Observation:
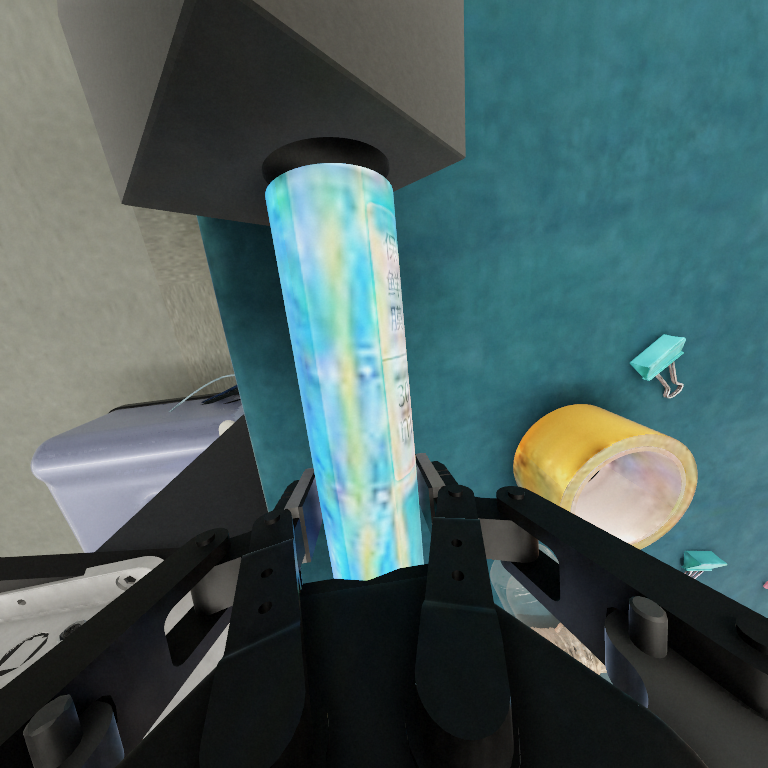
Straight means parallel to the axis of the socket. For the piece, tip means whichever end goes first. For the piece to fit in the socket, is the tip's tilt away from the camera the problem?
Yes

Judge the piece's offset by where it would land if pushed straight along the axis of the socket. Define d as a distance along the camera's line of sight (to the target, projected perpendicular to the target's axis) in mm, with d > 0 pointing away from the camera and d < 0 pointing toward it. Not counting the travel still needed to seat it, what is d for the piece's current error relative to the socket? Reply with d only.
-6
